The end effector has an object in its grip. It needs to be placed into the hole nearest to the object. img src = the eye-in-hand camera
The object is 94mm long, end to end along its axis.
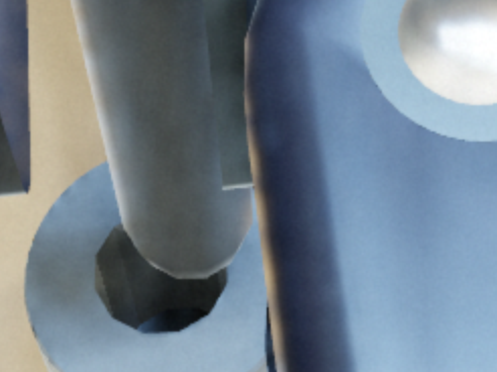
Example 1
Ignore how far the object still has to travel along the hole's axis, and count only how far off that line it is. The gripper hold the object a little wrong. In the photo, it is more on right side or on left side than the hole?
Right side
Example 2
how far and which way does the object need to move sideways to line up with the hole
3.3 mm left
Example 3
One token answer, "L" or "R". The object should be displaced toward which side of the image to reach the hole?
L
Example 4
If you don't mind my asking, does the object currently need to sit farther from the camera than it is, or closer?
farther
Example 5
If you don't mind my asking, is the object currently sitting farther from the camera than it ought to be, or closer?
closer
